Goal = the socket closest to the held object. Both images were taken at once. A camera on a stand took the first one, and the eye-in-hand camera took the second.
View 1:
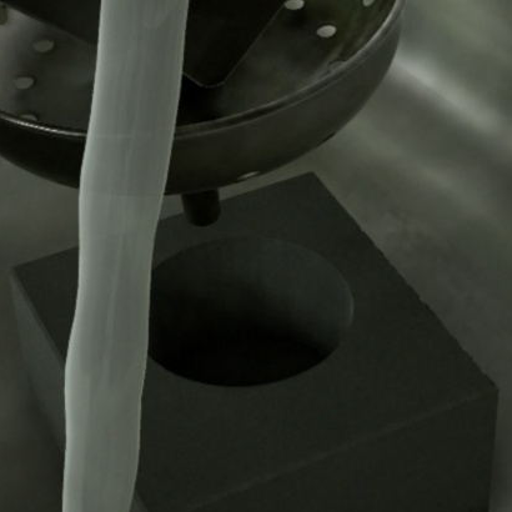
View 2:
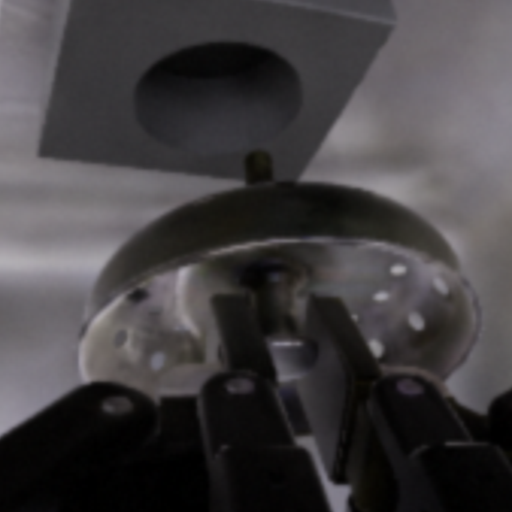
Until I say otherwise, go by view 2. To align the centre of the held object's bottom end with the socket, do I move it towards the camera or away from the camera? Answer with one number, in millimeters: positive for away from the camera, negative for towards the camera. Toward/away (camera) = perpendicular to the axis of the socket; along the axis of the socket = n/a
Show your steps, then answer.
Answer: View 2: leading end at (257, 157), socket at (218, 102)
View 1: leading end at (203, 217), socket at (242, 307)
Let g be the gap along the axis, d the offset away from view 2's camera, and s the offset to the right in view 2
s ≈ 7.6 mm
In view 2 it looks 13.3 mm out along the axis: 0.77 g + 0.64 d - 0.02 s = 13.3
In view 1 it looks -6.0 mm across the axis (right is positive): 0.71 d - 0.71 s = -6.0
Solving: g = 18.2 mm, d = -0.9 mm
Answer: 0.9
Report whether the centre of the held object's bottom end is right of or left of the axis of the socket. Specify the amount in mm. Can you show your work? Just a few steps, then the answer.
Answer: Leading end at (257, 157), socket at (218, 102)
Gap along the axis ≈ 18.2 mm
Pushed straight in, it lands at (249, 96)
Its miss has a component of 31.5 px right
Scale that way ≈ 4.15 px/mm
Offset = 31.5 / 4.15 = 7.6 mm
Answer: 7.6 mm right
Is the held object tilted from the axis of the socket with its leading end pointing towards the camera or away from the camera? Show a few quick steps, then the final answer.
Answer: Leading end at (257, 157)
50 mm back along its center line: (280, 352)
If it were straight, that would be at (280, 362)
The difference has a component of 8.9 px towards the camera
At about 1.96 px/mm, that's 8.9 / 1.96 = 4.5 mm
Its back end leans asin(4.5 / 50) = 5° that way, so its leading end points away from the camera
Answer: Away
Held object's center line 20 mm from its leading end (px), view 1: (189, 132)
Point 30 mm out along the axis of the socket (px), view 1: (234, 179)
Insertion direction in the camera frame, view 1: [0.01, 0.78, 0.62]
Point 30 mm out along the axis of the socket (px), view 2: (228, 206)
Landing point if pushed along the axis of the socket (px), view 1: (209, 292)
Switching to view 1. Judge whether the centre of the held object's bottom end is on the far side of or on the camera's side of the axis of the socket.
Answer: Far side
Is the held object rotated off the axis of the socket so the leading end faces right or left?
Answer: Right
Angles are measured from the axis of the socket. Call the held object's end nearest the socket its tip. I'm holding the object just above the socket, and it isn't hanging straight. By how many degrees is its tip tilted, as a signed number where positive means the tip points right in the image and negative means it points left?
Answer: 4°
